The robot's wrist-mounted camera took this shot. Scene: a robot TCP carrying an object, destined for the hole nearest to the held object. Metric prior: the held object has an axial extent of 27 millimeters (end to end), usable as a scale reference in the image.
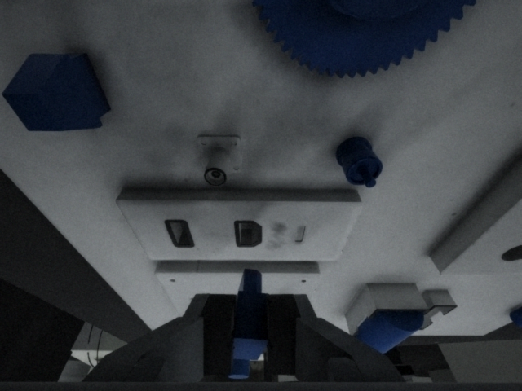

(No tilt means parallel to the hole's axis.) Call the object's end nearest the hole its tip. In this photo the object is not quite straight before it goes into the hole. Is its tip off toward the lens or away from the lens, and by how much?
Away from the lens, 3°

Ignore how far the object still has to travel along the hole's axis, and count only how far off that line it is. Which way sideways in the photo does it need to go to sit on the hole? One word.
left
